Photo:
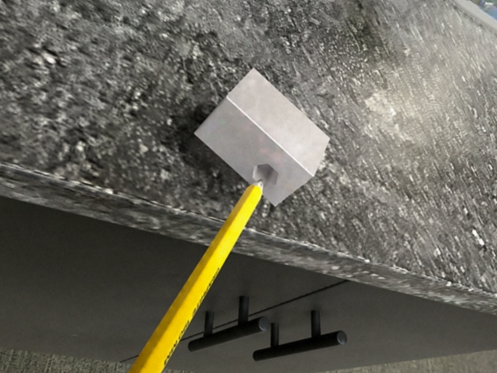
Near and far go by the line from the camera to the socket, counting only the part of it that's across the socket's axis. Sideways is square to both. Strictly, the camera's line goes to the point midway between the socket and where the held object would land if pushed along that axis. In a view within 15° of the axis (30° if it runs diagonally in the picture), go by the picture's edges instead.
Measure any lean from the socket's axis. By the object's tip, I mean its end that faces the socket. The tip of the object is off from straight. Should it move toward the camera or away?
toward
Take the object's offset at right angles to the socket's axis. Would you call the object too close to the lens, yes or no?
Yes
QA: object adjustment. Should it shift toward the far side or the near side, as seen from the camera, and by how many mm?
Far side, 2.0 mm
